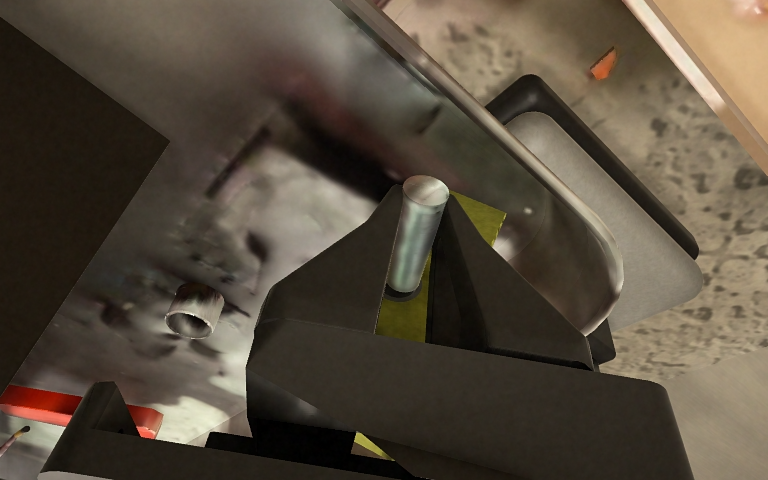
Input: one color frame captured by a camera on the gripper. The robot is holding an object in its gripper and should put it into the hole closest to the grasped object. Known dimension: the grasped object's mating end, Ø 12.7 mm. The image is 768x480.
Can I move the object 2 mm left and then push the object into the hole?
Yes. It's already straight, so go ahead.
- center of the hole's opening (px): (396, 281)
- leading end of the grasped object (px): (402, 279)
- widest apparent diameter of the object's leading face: 35 px
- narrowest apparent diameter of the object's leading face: 26 px
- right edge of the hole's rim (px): (416, 286)
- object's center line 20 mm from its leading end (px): (413, 239)
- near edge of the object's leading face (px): (399, 292)
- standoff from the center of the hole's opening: 2 mm
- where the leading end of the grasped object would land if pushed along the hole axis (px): (401, 283)
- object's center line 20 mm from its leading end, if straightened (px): (412, 240)
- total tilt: 1 degree
